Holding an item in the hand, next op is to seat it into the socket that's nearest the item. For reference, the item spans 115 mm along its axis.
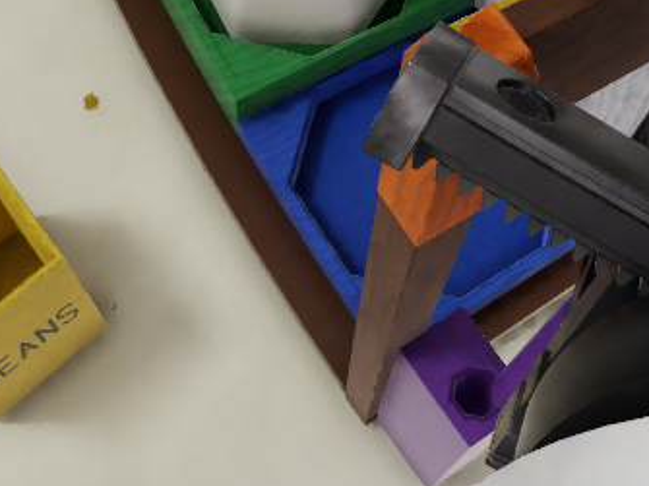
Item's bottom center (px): x=505, y=397
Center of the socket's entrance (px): x=478, y=392
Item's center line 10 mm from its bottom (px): x=521, y=380
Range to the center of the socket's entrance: 23.9 cm
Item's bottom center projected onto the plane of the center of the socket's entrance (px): x=502, y=400
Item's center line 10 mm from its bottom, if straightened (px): x=513, y=389

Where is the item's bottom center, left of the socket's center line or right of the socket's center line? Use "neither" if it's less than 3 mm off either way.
Right

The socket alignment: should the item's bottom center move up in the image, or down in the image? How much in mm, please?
1.3 mm up

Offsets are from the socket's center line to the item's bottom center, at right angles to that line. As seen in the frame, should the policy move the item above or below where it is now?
Above

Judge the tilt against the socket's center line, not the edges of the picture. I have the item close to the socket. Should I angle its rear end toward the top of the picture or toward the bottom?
Bottom

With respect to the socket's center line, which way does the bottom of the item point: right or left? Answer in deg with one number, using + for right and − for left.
-12

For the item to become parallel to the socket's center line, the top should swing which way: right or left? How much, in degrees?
12° left
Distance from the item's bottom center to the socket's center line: 6.4 mm
